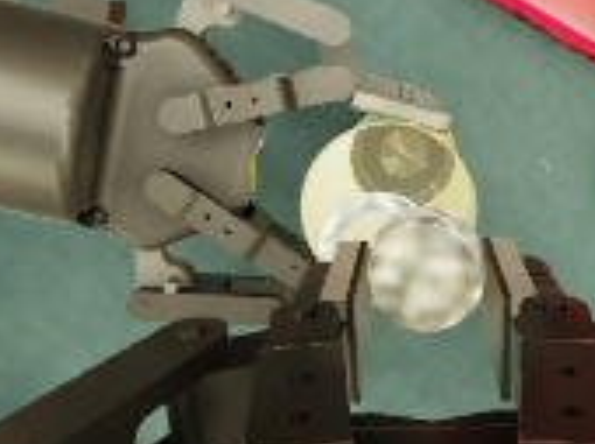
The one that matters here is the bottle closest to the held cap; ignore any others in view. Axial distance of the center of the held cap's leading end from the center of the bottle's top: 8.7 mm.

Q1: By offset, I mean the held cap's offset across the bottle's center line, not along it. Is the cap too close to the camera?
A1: Yes.
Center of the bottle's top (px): [374, 261]
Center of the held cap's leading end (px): [425, 262]
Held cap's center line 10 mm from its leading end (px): [426, 273]
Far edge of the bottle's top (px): [370, 306]
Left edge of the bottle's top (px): [326, 255]
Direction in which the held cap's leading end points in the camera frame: [0.02, -0.19, 0.98]
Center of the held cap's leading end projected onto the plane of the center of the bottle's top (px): [425, 252]
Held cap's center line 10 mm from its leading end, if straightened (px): [426, 274]
